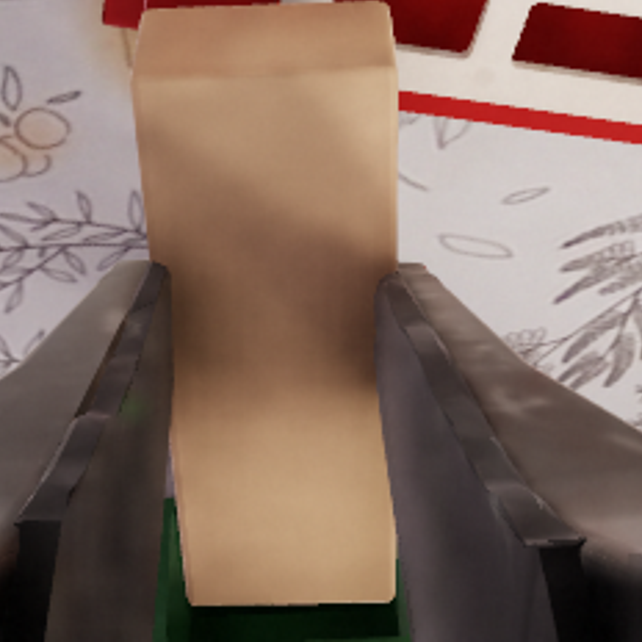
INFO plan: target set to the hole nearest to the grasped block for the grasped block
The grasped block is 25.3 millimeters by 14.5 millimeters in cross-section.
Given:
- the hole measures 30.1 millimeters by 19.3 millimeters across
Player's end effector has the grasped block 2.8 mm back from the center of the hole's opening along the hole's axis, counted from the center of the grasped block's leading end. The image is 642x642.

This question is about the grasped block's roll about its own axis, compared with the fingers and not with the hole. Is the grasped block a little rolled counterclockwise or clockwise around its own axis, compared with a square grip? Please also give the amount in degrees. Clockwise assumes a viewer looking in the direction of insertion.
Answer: 1 degree clockwise
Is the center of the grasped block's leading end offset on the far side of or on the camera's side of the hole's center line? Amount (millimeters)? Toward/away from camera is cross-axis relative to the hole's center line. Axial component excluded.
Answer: 0.4 mm to the camera's side
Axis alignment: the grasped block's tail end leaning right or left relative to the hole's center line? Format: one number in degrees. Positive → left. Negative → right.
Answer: -1
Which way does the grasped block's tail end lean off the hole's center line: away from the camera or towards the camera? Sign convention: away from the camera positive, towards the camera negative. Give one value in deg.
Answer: +9
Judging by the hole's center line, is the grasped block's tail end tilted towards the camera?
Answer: No
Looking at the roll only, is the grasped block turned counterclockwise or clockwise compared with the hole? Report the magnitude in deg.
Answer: 1 degree clockwise
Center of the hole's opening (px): [286, 569]
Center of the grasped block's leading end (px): [291, 560]
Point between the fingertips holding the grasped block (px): [273, 236]
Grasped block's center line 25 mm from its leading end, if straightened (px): [281, 440]
